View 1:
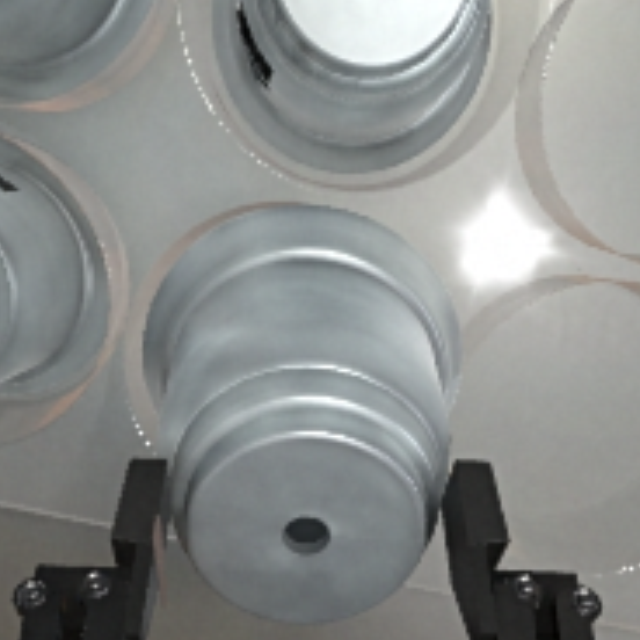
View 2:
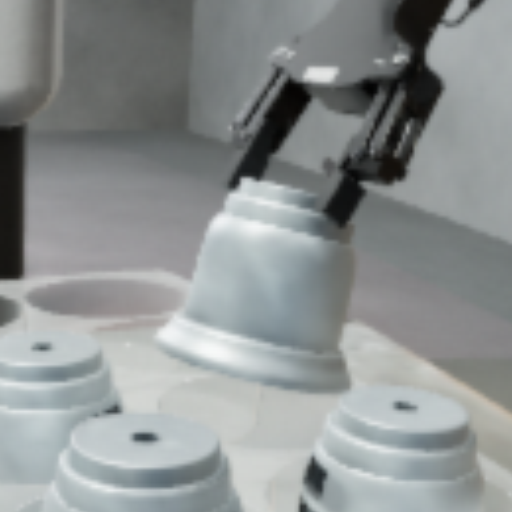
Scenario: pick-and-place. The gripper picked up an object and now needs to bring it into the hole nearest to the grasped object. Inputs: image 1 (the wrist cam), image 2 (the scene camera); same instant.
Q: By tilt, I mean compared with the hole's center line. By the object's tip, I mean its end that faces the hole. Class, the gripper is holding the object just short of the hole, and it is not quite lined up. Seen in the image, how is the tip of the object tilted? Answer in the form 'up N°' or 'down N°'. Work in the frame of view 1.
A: up 13°
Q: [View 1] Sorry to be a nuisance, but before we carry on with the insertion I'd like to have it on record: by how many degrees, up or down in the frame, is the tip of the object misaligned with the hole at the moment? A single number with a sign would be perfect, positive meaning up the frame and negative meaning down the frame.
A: +13°
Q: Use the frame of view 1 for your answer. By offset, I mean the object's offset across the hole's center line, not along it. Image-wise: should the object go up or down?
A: Down
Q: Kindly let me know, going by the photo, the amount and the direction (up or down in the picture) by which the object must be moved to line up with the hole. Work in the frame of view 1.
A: Down, 5.3 mm
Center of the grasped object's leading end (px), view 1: (303, 362)
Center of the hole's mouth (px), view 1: (282, 366)
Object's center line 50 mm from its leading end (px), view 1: (305, 452)
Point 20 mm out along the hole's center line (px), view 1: (281, 381)
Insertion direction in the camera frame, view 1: [-0.02, -0.29, 0.96]
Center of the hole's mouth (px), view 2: (267, 407)
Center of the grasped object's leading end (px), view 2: (252, 365)
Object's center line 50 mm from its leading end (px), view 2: (279, 259)
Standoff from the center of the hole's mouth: 19.2 mm
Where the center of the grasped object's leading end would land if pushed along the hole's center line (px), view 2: (249, 405)
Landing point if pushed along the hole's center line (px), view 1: (303, 350)
